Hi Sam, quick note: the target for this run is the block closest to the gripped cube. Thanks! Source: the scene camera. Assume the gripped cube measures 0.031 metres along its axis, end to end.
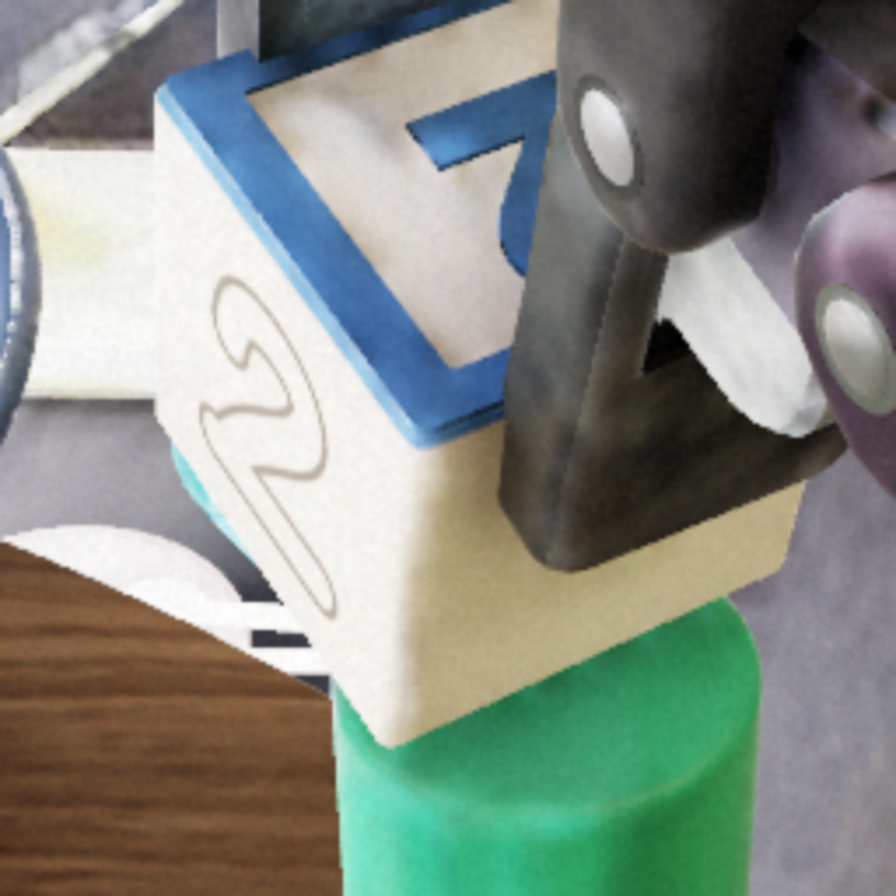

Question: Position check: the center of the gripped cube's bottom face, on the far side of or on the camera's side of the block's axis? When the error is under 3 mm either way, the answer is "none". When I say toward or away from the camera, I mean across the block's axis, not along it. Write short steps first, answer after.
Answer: Bottom at [467, 494], block at [546, 661]
Gap along the axis ≈ 8.8 mm
Pushed straight on, it lands at [471, 593]
Its miss has a component of 70.0 px away from the camera
Scale that way ≈ 10.07 px/mm
Offset = 70.0 / 10.07 = 7.0 mm
Final answer: far side
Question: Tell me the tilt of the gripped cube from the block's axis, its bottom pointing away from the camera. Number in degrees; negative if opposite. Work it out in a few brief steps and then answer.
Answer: If it were straight, the gripped cube would be seen about 50° from end-on
It's seen about 38° from end-on
Its top leans 50 - 38 = 12° towards the camera, so its bottom points away from the camera
Final answer: 12
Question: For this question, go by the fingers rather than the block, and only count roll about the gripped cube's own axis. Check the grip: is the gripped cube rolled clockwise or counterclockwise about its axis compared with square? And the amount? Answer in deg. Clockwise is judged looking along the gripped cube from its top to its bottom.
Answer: counterclockwise, 1 degree
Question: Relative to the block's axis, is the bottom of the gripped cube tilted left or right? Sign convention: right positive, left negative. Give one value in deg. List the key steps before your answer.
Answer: Bottom at [467, 494]
30 mm back along its center line: [508, 176]
If it were straight, that would be at [451, 104]
The difference has a component of 55.4 px right
At about 17.1 px/mm, that's 55.4 / 17.1 = 3.2 mm
Its top leans asin(3.2 / 30) = 6° that way, so its bottom points left
Final answer: -6
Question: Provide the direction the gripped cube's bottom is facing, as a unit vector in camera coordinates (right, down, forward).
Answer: [-0.11, 0.59, 0.80]
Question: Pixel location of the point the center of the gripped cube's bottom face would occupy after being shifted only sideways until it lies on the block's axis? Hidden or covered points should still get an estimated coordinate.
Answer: [544, 561]
